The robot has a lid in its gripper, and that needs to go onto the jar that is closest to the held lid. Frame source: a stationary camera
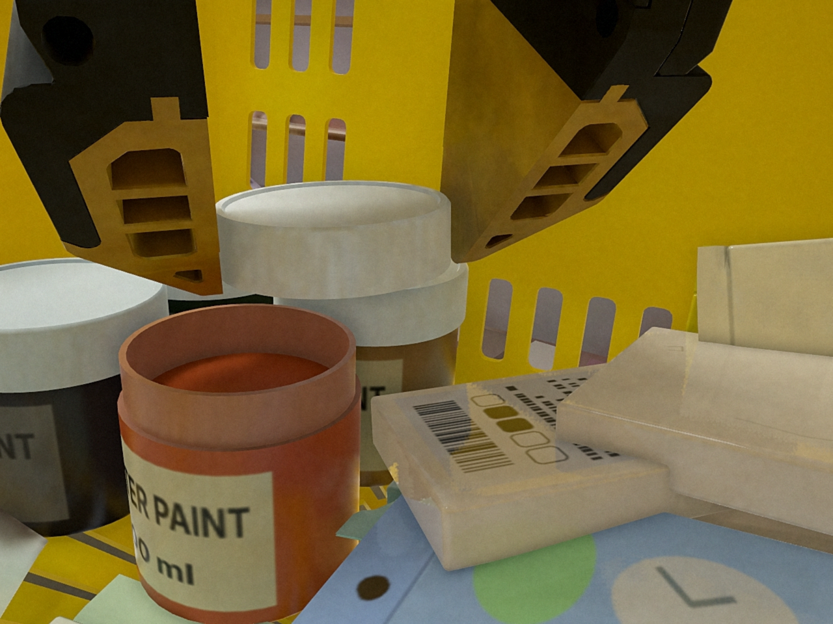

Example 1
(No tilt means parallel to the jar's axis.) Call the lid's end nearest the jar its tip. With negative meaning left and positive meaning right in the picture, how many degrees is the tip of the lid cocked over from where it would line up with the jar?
3°
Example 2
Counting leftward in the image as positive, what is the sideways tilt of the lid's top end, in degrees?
3°
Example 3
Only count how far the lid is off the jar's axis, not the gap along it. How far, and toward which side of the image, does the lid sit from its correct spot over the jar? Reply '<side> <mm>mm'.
right 21mm
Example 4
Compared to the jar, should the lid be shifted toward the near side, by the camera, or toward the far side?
Toward the near side, 20 mm.
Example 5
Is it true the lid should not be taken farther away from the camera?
Yes
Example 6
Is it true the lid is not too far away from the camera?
No
